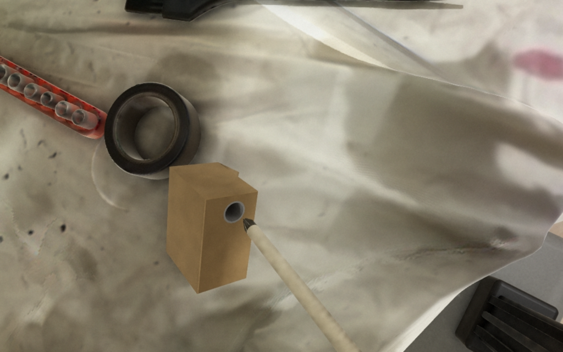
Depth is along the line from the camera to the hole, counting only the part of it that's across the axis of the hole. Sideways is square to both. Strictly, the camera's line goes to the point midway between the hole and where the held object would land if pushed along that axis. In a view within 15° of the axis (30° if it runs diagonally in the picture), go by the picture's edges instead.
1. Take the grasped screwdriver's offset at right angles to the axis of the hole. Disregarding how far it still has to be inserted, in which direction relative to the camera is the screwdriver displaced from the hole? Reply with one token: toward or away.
toward

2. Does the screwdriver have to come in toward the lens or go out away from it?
out

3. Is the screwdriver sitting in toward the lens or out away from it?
in

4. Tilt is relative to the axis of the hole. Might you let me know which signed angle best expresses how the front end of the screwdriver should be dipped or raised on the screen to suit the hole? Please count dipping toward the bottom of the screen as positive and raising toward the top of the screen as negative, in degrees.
+7°
